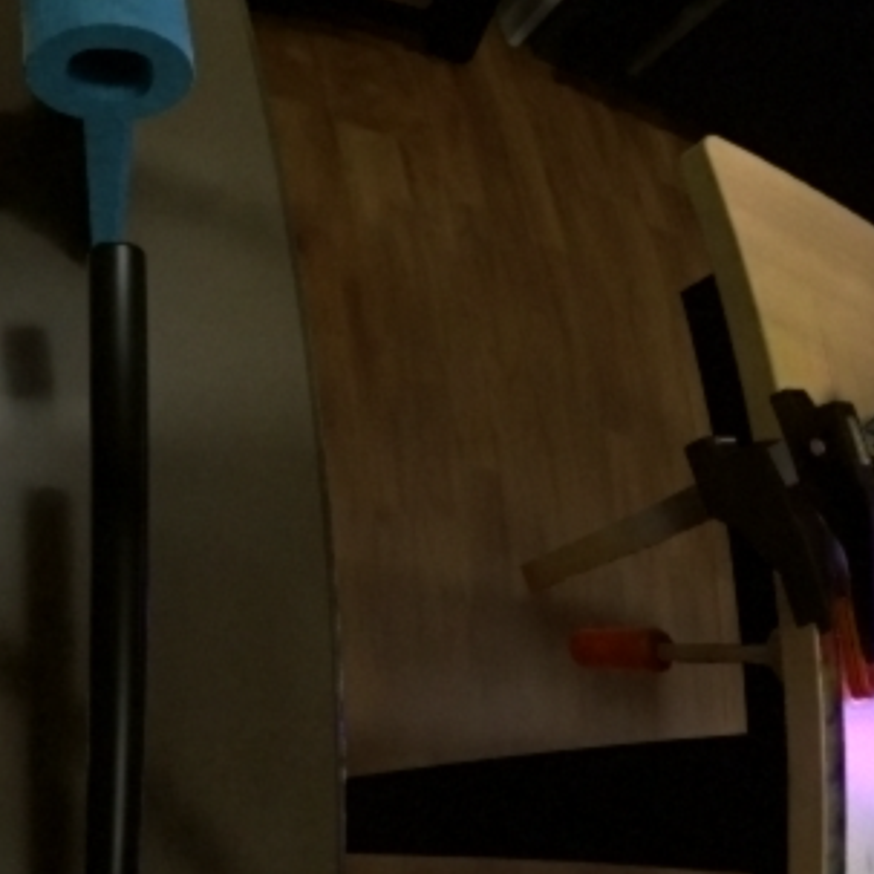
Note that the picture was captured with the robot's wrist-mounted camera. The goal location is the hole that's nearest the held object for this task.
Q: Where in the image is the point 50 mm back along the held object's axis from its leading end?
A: (119, 587)
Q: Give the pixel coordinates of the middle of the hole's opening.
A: (109, 75)
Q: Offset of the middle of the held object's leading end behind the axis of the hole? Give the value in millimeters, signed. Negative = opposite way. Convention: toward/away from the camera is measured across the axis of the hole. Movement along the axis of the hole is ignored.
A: 9.7
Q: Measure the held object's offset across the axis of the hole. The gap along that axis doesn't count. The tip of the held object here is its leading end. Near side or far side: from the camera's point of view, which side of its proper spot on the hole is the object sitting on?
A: Far side
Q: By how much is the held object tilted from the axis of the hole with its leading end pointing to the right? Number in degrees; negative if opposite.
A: 1.1
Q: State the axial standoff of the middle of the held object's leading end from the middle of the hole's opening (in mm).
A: 26.2 mm
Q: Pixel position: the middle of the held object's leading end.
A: (116, 248)
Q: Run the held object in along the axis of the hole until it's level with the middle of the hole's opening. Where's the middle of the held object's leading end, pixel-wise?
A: (107, 115)
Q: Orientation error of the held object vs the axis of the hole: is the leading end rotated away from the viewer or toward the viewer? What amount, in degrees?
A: Toward, 8.0°
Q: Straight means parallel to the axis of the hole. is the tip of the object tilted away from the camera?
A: no
